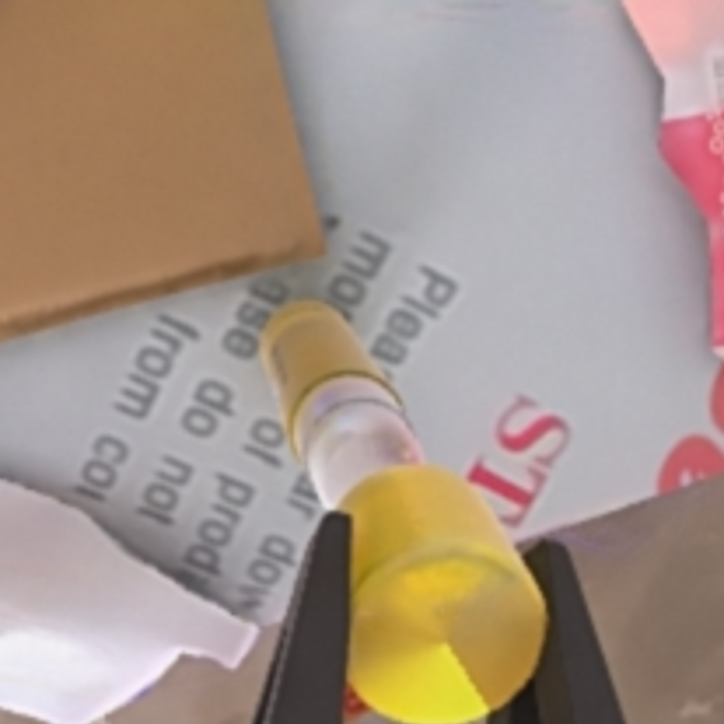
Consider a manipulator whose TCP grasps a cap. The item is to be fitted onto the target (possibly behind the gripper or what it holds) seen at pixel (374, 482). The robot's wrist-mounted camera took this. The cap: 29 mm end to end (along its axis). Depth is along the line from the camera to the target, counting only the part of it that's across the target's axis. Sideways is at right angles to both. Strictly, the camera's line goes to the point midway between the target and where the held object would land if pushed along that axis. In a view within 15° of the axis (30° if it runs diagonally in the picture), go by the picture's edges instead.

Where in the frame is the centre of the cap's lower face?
x=411, y=547
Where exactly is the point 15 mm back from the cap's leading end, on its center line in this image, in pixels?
x=427, y=592
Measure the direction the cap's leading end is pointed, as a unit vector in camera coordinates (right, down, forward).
[-0.15, -0.32, 0.94]
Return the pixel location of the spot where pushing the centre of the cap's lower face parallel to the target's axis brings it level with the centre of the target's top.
x=368, y=464
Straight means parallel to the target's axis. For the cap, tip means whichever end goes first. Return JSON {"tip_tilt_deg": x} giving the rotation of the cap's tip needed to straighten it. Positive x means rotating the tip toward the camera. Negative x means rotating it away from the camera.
{"tip_tilt_deg": 4.2}
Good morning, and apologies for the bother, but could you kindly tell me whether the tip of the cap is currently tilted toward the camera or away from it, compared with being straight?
Away
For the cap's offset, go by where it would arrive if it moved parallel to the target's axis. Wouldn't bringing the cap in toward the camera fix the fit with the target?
No
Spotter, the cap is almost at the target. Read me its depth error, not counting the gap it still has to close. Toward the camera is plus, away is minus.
+3.7 mm
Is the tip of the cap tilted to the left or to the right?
The tip is tilted to the right.
